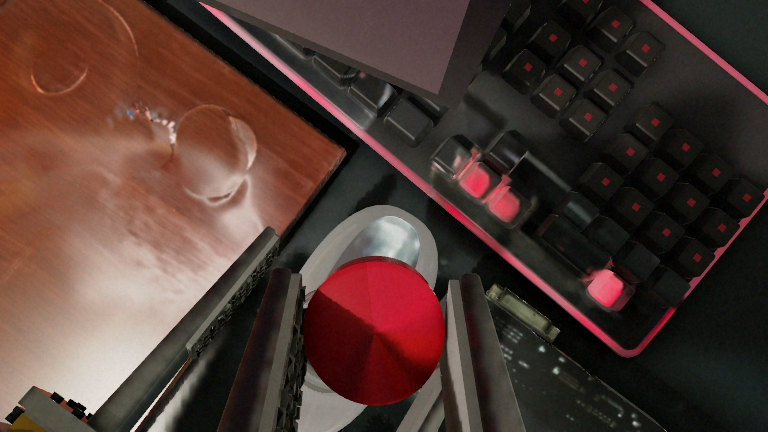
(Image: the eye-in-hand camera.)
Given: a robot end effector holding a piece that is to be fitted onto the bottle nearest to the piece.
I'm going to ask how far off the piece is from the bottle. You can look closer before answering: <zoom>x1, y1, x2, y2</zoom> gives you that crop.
<zoom>250, 132, 550, 432</zoom>
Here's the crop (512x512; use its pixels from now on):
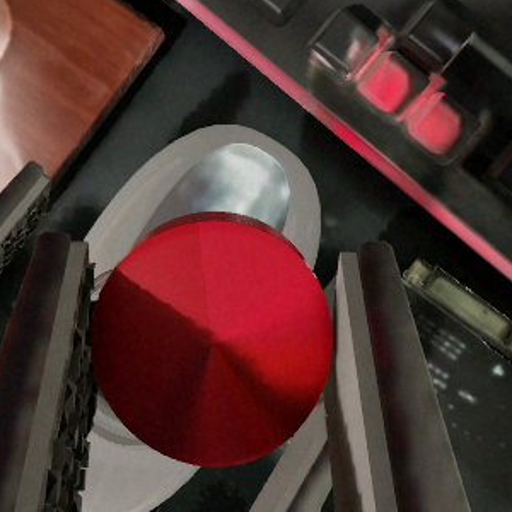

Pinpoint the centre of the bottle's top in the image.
[134, 376]

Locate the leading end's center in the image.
[213, 322]

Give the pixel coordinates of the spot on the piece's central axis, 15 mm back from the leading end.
[212, 340]

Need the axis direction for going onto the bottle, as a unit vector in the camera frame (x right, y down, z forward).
[0.01, 0.04, 1.00]

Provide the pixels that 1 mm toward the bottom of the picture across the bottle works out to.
7.3

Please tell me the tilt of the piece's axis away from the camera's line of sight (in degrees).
8°

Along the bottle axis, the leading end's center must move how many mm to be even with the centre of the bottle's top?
Unclear from nearly end-on: probably 0 to 12 mm. A side view would settle it.

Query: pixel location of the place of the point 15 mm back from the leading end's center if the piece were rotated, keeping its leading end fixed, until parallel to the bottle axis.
[210, 338]

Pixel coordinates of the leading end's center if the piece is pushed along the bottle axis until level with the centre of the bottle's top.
[213, 320]

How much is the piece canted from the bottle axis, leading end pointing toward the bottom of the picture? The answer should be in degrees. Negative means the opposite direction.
-1

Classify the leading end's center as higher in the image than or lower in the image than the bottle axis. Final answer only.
Higher

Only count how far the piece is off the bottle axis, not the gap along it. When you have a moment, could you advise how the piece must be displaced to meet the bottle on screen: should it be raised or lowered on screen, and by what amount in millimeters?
Lowered, 7.7 mm

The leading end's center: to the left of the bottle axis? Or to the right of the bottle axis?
Right
